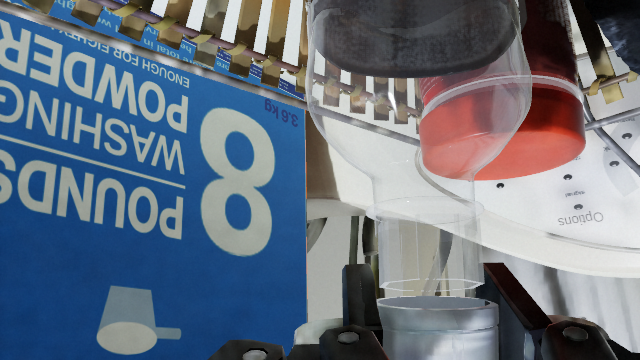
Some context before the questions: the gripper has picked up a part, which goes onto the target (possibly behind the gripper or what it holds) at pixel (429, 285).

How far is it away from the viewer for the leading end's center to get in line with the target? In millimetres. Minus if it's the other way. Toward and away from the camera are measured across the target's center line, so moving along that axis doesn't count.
4
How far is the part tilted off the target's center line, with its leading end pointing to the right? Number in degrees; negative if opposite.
2
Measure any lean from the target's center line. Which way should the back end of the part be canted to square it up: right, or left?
It should be canted right.
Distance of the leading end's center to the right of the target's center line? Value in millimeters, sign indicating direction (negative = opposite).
1
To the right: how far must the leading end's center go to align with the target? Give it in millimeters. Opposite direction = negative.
-1
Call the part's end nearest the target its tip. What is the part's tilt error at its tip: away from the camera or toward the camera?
The tip is off by 12° toward the camera.
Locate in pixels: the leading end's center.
(432, 301)
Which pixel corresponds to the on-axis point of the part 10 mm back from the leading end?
(433, 343)
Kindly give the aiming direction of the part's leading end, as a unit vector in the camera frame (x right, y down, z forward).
[0.00, -1.00, 0.09]
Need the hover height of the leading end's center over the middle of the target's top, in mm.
4
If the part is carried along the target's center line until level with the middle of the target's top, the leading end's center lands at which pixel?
(431, 283)
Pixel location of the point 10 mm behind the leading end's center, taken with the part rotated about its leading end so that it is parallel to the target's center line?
(434, 344)
